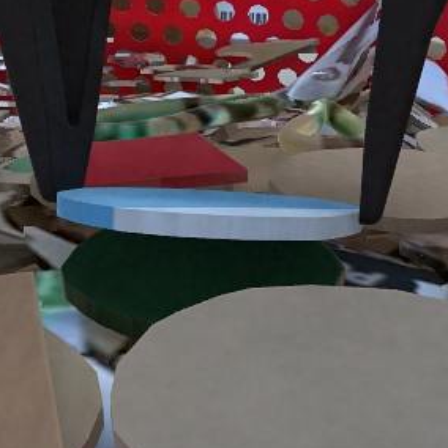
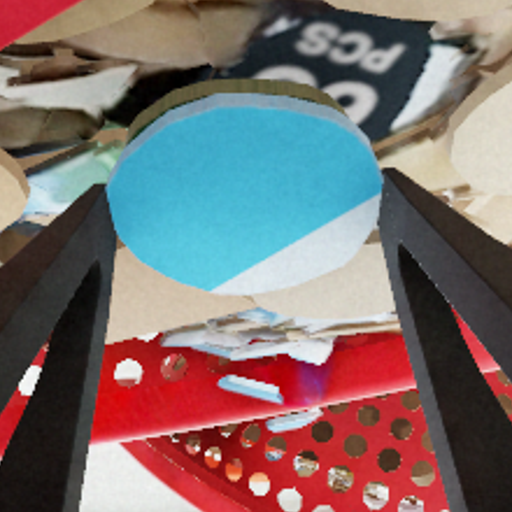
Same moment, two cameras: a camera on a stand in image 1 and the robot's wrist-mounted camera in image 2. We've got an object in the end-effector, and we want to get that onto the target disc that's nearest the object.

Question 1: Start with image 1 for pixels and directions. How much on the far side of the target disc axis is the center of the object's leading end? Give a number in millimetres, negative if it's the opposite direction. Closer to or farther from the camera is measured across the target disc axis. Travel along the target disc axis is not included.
0.7
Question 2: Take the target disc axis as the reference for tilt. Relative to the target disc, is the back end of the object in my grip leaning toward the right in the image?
Yes
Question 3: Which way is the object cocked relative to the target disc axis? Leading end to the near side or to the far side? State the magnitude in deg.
near side, 15°
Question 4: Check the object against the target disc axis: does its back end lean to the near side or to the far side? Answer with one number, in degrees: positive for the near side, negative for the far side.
-15
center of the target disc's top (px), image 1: (203, 259)
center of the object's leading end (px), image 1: (204, 218)
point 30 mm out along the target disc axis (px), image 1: (204, 103)
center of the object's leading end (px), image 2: (245, 197)
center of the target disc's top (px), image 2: (242, 165)
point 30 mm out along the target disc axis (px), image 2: (252, 307)
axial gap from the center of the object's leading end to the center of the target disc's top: 8.1 mm
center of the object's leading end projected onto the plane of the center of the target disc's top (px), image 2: (243, 163)
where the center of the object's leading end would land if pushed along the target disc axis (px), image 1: (204, 258)
